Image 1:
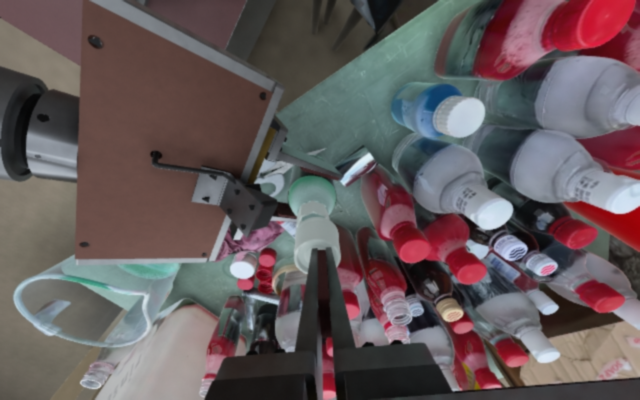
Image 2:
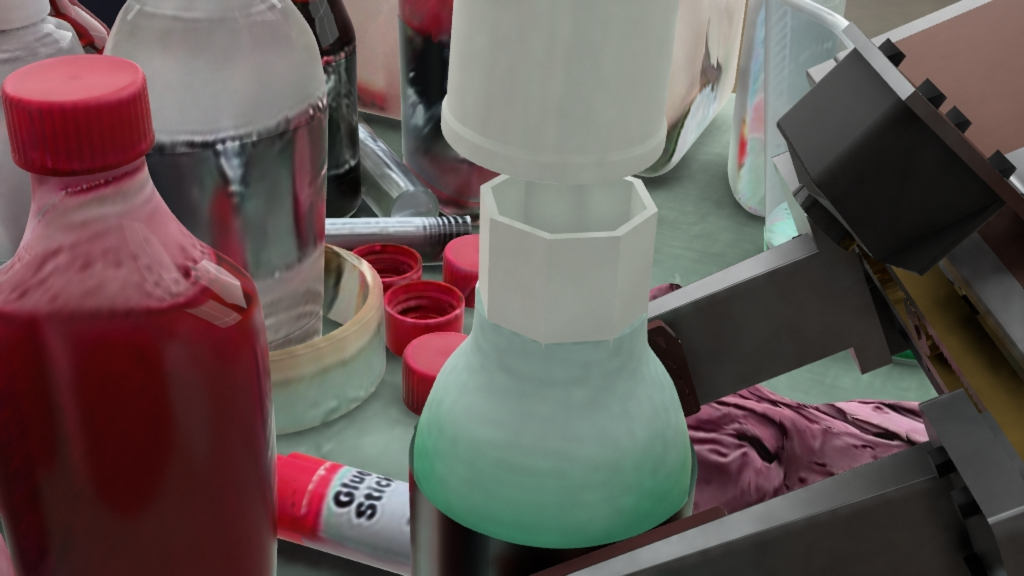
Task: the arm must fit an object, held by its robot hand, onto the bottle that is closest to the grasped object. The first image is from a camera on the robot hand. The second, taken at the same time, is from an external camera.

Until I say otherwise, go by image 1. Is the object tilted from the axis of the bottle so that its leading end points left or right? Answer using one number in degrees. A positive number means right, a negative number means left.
1.3
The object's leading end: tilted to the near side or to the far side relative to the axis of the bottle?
Far side
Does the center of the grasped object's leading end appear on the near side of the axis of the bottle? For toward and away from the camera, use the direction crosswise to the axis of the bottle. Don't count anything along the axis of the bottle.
No
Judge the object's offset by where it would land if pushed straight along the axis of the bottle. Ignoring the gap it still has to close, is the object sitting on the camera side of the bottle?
No
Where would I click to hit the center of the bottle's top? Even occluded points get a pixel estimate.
[313, 226]
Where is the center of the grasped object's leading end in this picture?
[316, 234]
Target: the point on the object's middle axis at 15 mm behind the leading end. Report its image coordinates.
[317, 247]
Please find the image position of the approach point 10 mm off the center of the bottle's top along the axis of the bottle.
[313, 234]
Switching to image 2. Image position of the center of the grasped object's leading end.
[552, 139]
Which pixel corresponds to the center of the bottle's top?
[568, 197]
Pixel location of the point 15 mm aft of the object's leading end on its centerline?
[562, 36]
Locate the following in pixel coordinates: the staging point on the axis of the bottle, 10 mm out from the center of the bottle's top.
[572, 133]
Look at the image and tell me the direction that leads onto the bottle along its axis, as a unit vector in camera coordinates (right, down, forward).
[-0.03, 0.86, 0.51]
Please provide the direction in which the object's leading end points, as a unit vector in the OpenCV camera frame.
[-0.08, 0.85, 0.53]
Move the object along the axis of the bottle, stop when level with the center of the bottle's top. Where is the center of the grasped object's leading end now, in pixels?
[548, 197]
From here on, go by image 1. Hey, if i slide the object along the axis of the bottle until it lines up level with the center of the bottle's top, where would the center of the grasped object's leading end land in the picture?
[316, 227]
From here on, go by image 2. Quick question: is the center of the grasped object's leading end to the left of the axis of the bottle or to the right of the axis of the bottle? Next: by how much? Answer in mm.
Left, 2.8 mm
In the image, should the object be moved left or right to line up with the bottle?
Right
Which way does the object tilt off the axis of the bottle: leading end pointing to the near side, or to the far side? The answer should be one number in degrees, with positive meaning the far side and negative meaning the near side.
1.3
